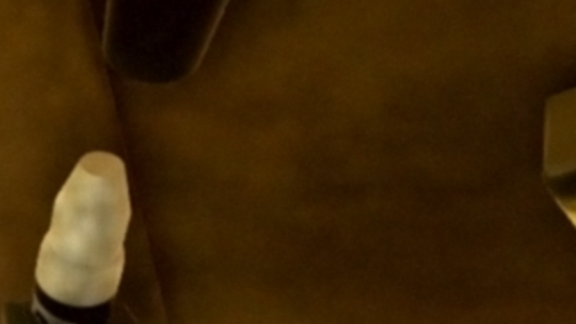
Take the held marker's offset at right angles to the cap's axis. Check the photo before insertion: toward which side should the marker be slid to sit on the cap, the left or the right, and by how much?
The right, 3.1 mm
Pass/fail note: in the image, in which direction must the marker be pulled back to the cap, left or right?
Right
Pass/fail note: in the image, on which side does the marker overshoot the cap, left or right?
Left
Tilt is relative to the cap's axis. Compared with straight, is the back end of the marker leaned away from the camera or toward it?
Toward the camera
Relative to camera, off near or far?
Near
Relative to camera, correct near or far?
Far
